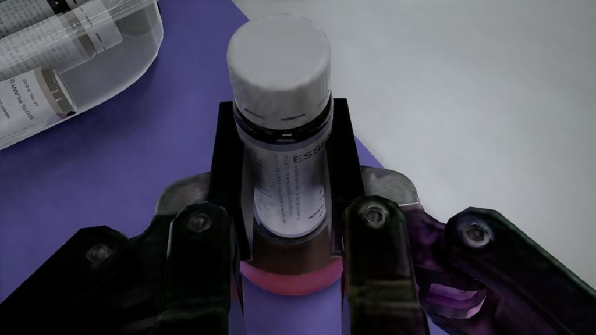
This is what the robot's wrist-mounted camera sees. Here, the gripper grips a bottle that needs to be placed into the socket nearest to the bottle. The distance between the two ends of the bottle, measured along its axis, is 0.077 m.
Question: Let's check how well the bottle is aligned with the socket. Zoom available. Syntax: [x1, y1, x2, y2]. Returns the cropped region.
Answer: [150, 30, 420, 300]
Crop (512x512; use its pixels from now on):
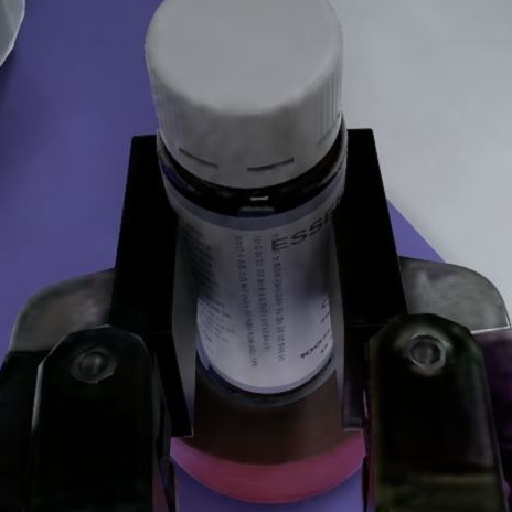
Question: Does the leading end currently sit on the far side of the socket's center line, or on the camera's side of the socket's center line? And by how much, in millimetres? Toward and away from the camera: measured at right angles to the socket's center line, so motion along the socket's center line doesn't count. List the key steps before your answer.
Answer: Leading end at (268, 340), socket at (267, 329)
Gap along the axis ≈ 1.5 mm
Pushed straight in, it lands at (269, 343)
Its miss has a component of 14.7 px towards the camera
Scale that way ≈ 4.99 px/mm
Offset = 14.7 / 4.99 = 2.9 mm
=> camera's side, 2.9 mm
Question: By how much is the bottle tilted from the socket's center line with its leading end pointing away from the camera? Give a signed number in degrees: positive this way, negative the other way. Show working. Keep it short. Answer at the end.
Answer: If it were straight, the bottle would be seen about 24° from end-on
It's seen about 25° from end-on
Its back end leans 25 - 24 = 1° away from the camera, so its leading end points towards the camera
=> -1
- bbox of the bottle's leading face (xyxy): [204, 284, 333, 401]
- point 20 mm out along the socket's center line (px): (263, 277)
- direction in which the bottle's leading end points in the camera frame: [0.02, 0.50, 0.87]
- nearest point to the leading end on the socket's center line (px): (267, 325)
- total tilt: 1°
